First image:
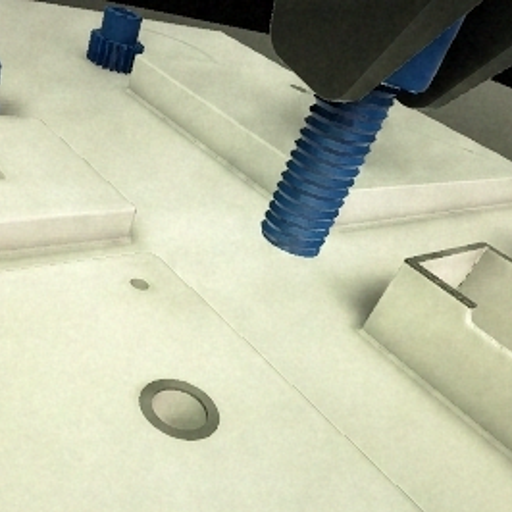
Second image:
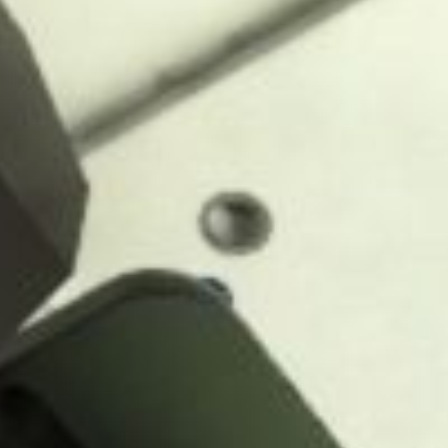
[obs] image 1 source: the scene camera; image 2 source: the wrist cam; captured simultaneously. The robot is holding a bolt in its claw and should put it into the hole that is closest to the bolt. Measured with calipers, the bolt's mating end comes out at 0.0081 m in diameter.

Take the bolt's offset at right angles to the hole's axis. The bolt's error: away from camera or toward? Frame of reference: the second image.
Toward the camera.
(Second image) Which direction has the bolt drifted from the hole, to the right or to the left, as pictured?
It has drifted to the left.
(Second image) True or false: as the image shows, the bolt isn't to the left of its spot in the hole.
False
